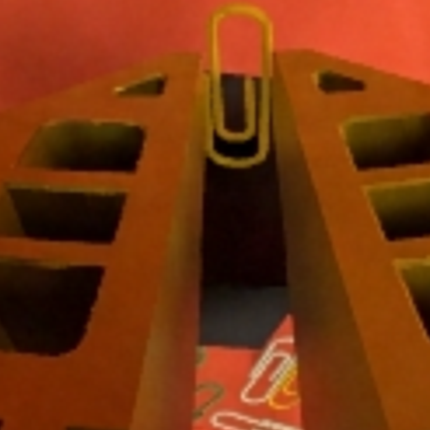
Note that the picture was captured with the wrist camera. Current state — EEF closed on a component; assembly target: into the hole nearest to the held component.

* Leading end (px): (236, 165)
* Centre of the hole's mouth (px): (215, 147)
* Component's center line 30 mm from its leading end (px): (231, 33)
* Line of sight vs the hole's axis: 34.9°
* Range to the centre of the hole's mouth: 11.7 cm
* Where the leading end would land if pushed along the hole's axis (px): (234, 172)
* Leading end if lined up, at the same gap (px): (218, 140)

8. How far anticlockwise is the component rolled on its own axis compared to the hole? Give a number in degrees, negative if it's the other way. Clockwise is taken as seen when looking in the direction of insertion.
-3.9

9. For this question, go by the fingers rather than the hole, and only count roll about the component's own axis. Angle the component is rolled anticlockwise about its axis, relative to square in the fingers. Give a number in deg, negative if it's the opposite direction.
-5.6

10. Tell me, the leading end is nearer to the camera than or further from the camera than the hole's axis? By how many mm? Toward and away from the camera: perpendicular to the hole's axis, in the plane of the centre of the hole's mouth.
Nearer, 3.4 mm

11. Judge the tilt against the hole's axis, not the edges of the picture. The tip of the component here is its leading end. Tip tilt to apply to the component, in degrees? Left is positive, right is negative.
+11.7°

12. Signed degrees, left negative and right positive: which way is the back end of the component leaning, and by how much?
-11.7°
